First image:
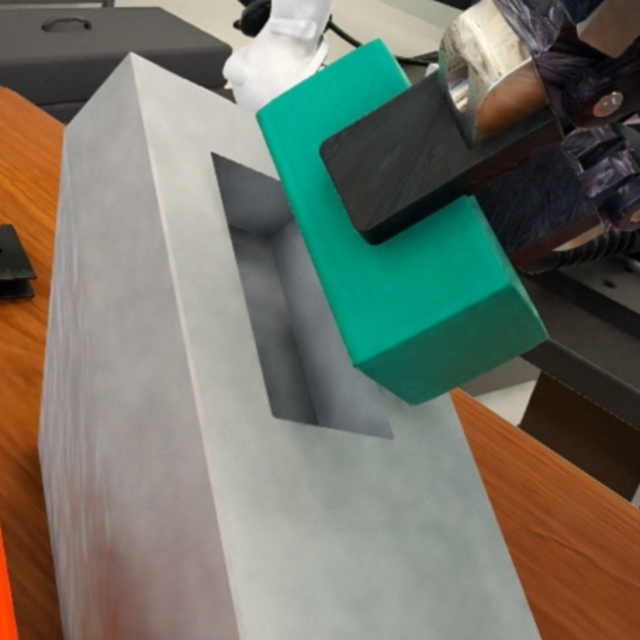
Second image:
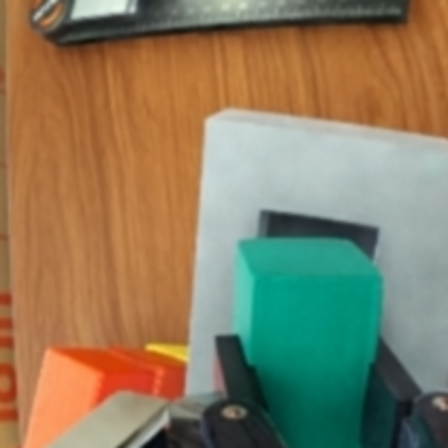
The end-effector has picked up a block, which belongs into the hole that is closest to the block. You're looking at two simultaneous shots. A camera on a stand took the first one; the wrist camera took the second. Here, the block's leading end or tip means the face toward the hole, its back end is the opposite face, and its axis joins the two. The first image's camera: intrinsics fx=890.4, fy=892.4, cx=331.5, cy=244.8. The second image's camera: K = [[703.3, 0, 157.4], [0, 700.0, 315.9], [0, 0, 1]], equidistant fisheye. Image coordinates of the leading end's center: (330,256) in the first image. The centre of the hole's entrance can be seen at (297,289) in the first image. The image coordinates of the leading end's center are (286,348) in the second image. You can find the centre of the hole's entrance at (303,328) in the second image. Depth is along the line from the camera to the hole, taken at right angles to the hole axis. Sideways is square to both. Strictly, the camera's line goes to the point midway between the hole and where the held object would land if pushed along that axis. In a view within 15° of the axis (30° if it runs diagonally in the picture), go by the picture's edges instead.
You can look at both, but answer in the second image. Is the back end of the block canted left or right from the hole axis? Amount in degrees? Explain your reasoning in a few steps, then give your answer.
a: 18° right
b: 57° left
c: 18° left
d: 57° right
Leading end at (286,348)
20 mm back along its center line: (301,384)
If it were straight, that would be at (273,385)
The difference has a component of 26.2 px right
At about 4.28 px/mm, that's 26.2 / 4.28 = 6.1 mm
Its back end leans asin(6.1 / 20) = 18° that way, so its leading end points left
Final answer: a

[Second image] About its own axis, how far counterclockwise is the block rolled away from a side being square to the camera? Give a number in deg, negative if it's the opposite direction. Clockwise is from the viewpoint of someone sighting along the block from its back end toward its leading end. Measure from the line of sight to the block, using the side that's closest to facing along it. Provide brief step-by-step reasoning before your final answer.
Across its leading end, its midline runs from (230,350) to (340,347)
Square to the camera, that would run from (235,370) to (337,327)
So it's rolled about 24° clockwise
Final answer: -24

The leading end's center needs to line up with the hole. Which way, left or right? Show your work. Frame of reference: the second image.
Leading end at (286,348), hole at (303,328)
Gap along the axis ≈ 12.2 mm
Pushed straight in, it lands at (293,330)
Its miss has a component of 9.5 px left
Scale that way ≈ 3.65 px/mm
Offset = 9.5 / 3.65 = 2.6 mm
Final answer: Right

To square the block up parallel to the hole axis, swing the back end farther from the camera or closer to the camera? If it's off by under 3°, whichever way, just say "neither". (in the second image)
Farther

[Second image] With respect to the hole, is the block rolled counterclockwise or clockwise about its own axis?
Counterclockwise

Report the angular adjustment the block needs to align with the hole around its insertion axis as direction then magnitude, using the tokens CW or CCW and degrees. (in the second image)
CW 4

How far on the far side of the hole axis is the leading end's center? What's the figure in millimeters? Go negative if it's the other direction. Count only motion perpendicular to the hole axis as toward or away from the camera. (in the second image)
+1.6

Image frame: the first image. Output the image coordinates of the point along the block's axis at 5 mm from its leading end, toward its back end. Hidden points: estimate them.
(352,243)

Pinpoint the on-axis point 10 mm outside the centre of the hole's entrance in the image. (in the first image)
(331,261)

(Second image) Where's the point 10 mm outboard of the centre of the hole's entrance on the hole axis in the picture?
(298,343)

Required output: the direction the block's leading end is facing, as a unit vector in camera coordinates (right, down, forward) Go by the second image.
[-0.01, -0.37, 0.93]

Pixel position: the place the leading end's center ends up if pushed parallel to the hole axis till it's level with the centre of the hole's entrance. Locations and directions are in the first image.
(289,290)
